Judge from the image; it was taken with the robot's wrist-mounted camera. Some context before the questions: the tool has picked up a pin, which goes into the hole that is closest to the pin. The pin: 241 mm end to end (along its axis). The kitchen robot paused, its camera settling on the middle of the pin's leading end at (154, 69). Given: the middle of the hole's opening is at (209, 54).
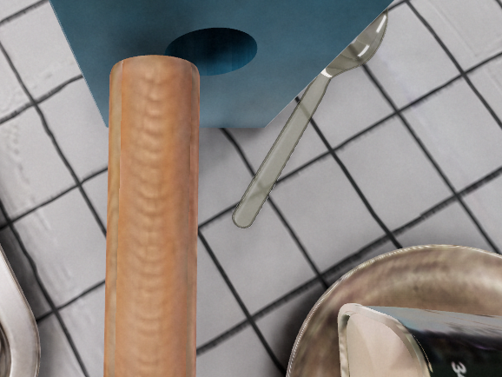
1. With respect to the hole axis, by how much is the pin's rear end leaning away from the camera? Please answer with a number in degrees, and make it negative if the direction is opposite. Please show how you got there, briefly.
If it were straight, the pin would be seen about 63° from end-on
It's seen about 70° from end-on
Its rear end leans 70 - 63 = 7° away from the camera, so its leading end points towards the camera
Final answer: 7
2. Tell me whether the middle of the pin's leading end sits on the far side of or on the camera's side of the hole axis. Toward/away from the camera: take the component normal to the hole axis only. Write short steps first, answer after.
Leading end at (154, 69), hole at (209, 54)
Gap along the axis ≈ 5.7 mm
Pushed straight in, it lands at (154, 51)
Its miss has a component of 6.7 px towards the camera
Scale that way ≈ 1.85 px/mm
Offset = 6.7 / 1.85 = 3.6 mm
Final answer: camera's side
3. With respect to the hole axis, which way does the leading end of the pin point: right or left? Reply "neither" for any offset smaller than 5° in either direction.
neither
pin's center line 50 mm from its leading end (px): (150, 243)
